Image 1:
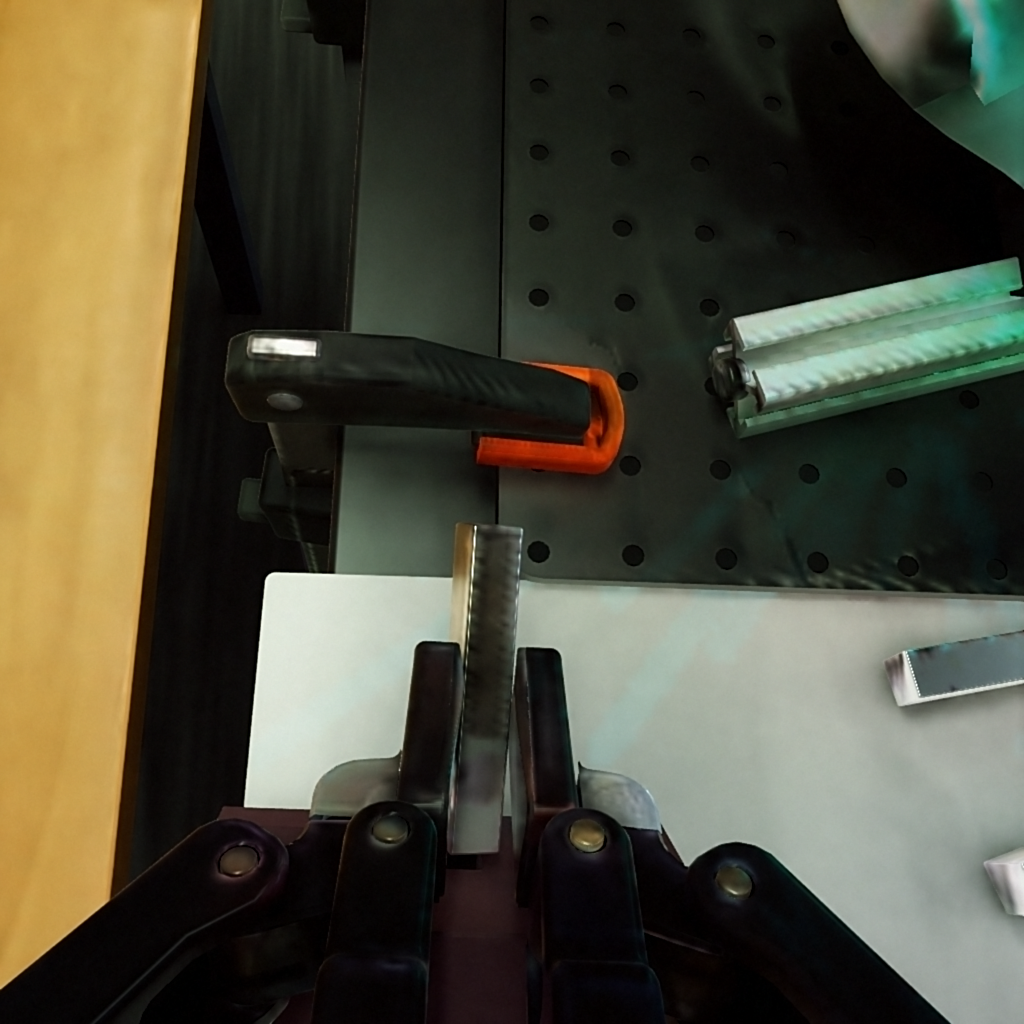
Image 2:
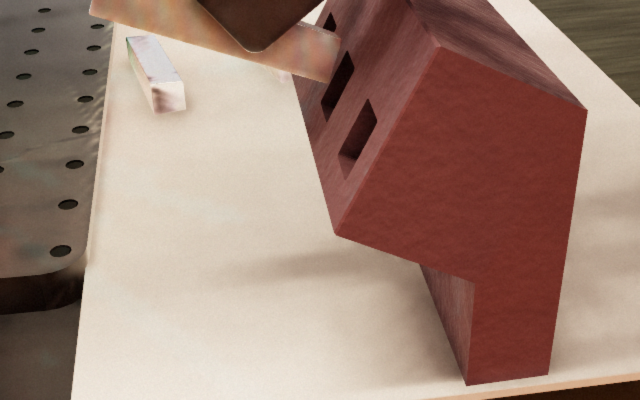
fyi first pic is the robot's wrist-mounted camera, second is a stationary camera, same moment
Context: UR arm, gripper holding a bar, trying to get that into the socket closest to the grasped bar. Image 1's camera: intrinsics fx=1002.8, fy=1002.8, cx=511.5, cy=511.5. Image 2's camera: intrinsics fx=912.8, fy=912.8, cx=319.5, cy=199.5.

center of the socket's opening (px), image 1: (447, 849)
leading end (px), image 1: (467, 845)
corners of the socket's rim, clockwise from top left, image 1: (414, 830), (478, 832), (483, 870), (414, 868)
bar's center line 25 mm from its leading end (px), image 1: (476, 705)
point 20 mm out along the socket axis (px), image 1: (455, 743)
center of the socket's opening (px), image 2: (337, 86)
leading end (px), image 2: (332, 58)
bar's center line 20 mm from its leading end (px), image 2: (253, 33)
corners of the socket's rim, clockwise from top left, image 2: (347, 49), (355, 68), (326, 123), (320, 102)
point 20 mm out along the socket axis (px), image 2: (261, 55)
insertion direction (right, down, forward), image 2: [0.89, 0.32, 0.32]
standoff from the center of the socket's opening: 3.3 mm
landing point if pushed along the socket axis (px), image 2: (344, 63)
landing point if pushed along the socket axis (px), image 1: (465, 862)
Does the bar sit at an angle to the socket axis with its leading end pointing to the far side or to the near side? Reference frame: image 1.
near side
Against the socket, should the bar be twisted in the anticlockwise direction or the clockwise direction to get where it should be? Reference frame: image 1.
clockwise
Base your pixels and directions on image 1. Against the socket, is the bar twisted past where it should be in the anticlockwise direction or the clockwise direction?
anticlockwise
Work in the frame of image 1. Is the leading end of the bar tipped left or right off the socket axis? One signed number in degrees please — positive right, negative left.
0
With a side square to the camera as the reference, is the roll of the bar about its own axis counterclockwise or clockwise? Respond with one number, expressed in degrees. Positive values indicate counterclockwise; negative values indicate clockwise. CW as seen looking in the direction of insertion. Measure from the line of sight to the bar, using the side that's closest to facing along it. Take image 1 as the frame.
16
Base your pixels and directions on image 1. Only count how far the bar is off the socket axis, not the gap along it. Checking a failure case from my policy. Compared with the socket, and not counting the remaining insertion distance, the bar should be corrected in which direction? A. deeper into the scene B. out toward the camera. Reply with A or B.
A
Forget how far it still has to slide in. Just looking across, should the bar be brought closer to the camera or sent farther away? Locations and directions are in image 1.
farther away
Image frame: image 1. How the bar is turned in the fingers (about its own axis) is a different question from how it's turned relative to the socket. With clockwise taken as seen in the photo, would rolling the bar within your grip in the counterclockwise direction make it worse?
Yes
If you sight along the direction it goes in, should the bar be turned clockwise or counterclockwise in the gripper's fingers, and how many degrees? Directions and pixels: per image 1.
Clockwise, 14 degrees
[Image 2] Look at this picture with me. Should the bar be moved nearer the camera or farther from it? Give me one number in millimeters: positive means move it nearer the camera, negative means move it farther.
+1.5 mm
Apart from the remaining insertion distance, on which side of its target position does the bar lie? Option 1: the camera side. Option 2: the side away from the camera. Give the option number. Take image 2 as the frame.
2
